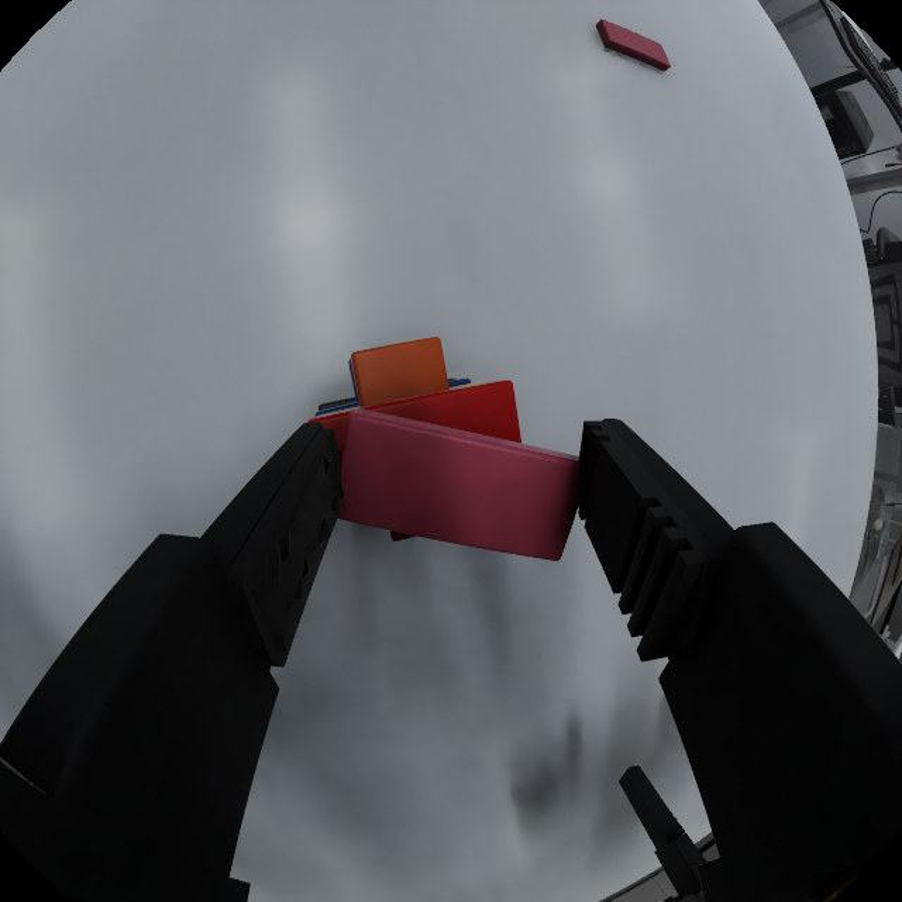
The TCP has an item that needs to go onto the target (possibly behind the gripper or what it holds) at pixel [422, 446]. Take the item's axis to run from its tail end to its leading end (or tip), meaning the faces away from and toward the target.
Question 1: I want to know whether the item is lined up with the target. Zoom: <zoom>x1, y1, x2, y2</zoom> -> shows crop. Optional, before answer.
<zoom>240, 230, 670, 660</zoom>
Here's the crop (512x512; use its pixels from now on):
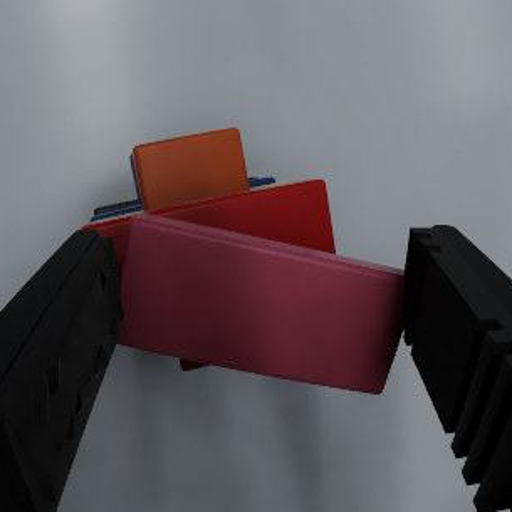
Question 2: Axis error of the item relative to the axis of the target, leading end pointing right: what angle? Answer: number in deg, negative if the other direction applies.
14.7
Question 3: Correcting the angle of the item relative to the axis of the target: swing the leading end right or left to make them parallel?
Left
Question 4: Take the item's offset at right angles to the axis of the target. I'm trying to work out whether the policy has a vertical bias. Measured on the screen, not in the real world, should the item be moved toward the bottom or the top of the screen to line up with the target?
Top
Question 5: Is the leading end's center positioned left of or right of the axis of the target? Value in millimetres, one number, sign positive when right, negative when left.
5.5
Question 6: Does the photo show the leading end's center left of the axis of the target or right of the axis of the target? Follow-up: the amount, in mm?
Right, 5.5 mm
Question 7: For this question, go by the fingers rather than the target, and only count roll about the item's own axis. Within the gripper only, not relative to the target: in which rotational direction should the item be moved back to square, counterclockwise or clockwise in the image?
Counterclockwise
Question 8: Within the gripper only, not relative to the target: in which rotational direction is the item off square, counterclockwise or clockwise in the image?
Clockwise
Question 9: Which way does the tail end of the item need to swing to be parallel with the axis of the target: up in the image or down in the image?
Up
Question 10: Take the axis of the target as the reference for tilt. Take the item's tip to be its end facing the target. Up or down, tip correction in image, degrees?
Down 3.7°
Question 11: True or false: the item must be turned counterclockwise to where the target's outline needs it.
True
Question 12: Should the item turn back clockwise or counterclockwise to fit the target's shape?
counterclockwise
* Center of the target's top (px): (218, 258)
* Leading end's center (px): (262, 300)
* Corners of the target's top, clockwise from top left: (76, 227), (327, 176), (343, 285), (105, 344)
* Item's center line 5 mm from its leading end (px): (263, 310)
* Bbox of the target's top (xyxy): [76, 176, 343, 344]
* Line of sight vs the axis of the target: 14.2 degrees
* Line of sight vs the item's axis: 17.6 degrees
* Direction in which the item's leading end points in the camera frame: [-0.01, -0.23, 0.97]
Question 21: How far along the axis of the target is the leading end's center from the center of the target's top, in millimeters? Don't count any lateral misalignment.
Unclear when looking along the axis: roughly 0 to 11 mm. A look from the side would help.
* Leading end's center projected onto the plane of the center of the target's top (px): (249, 290)
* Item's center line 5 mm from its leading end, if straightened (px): (272, 308)
